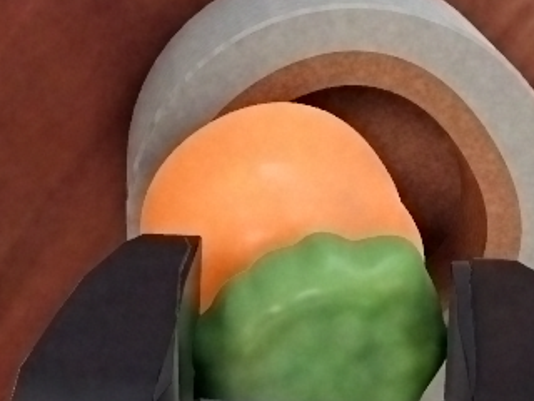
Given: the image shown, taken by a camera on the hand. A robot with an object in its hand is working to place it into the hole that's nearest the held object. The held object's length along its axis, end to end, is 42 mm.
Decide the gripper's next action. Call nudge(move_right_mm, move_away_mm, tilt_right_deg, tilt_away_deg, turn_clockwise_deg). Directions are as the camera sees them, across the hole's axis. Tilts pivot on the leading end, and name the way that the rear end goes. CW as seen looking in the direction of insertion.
nudge(10.7, 6.2, -2, -7, 0)
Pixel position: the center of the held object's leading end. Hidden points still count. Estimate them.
[272, 224]
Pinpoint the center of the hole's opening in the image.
[348, 221]
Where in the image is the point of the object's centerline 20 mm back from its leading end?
[296, 290]
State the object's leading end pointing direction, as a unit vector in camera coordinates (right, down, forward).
[-0.04, -0.34, 0.94]
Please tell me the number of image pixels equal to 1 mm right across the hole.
6.7
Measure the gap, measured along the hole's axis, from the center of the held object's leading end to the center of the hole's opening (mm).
8
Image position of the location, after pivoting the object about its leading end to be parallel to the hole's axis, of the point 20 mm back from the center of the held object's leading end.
[286, 275]
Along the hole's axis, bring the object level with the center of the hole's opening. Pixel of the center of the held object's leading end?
[268, 205]
